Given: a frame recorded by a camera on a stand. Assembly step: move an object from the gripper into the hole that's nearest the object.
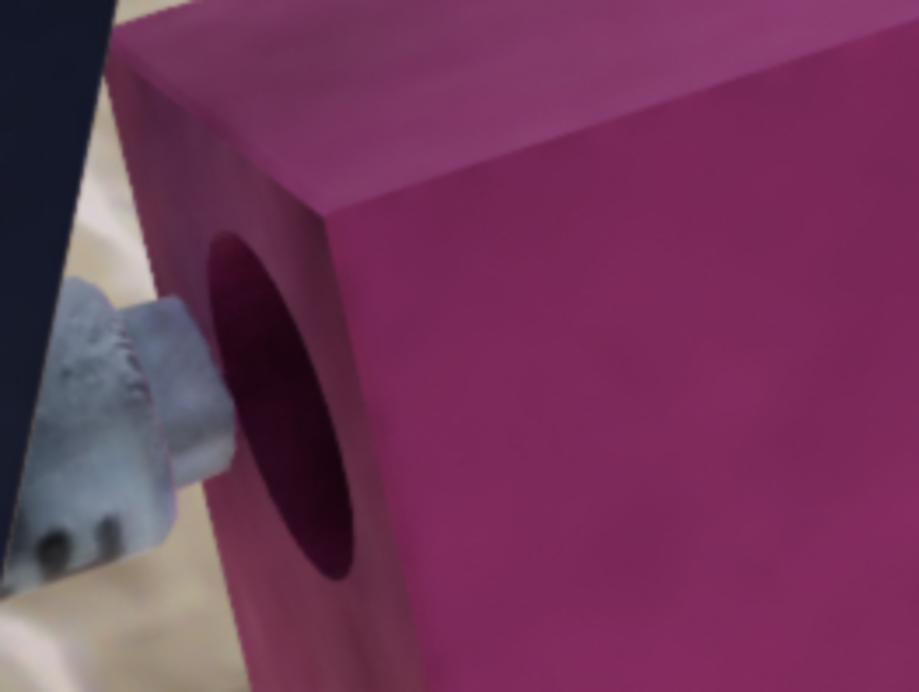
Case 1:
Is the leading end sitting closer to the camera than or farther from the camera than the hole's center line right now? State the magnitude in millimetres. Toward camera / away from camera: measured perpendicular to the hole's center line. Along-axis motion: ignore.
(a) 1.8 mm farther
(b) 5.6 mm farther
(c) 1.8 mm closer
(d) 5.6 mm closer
b

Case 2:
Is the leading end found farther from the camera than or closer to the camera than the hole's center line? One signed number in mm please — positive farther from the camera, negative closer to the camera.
5.6

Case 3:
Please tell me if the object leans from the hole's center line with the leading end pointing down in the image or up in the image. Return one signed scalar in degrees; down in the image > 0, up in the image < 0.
0

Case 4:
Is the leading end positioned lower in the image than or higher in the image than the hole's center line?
Higher
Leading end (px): [209, 379]
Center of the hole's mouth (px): [279, 405]
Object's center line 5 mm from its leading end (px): [113, 411]
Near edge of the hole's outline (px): [322, 391]
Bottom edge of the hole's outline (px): [339, 582]
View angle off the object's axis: 78 degrees
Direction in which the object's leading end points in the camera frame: [0.95, -0.30, 0.13]
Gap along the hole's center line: 1.5 mm
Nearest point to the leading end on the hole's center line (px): [249, 415]
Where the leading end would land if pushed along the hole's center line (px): [238, 370]
